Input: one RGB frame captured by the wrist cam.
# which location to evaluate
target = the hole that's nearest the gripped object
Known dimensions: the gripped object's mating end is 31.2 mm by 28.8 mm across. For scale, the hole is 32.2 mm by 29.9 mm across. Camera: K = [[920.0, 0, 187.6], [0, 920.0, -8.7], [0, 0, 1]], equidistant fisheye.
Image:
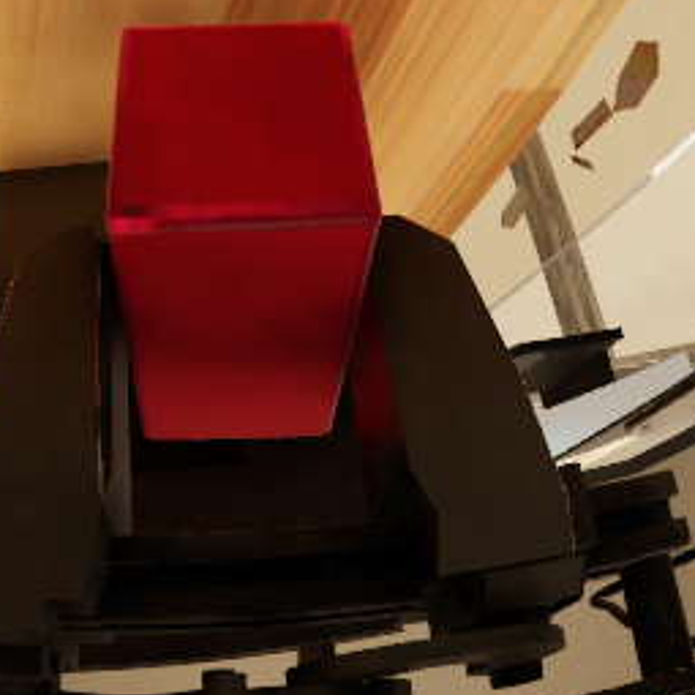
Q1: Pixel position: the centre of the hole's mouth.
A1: (147, 380)

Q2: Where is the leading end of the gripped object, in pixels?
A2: (234, 355)

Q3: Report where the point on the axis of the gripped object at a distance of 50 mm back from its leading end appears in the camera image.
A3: (238, 166)

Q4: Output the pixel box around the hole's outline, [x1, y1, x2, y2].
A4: [55, 285, 249, 479]

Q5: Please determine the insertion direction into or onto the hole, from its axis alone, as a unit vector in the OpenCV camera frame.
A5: [0.03, 0.66, 0.75]

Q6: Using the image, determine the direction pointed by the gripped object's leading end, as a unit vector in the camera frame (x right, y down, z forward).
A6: [0.03, 0.76, 0.65]

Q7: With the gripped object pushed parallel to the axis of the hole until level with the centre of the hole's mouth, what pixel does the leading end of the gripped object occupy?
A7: (234, 365)

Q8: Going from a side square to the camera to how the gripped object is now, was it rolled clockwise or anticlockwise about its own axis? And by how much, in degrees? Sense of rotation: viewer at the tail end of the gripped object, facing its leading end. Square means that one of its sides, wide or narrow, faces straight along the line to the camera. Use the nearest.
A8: anticlockwise, 3°

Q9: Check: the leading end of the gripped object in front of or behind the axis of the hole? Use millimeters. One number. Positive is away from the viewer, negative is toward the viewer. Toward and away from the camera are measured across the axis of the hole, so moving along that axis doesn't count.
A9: 1.2

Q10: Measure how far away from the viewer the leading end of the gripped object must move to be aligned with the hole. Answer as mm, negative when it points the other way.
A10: -1.2

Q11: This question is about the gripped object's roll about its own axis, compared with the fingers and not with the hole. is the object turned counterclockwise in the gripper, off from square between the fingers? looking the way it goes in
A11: no

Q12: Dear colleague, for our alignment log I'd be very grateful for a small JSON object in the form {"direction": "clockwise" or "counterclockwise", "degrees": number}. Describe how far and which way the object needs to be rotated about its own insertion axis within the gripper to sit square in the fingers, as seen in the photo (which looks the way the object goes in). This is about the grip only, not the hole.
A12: {"direction": "counterclockwise", "degrees": 2}

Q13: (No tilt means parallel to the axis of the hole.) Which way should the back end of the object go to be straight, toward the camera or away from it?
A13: Toward the camera, by 8°.

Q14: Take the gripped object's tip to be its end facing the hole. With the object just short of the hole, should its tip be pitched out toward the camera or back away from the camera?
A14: Back away from the camera

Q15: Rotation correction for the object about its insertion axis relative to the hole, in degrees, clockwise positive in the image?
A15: -6

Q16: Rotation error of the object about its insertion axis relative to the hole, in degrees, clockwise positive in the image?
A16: +6
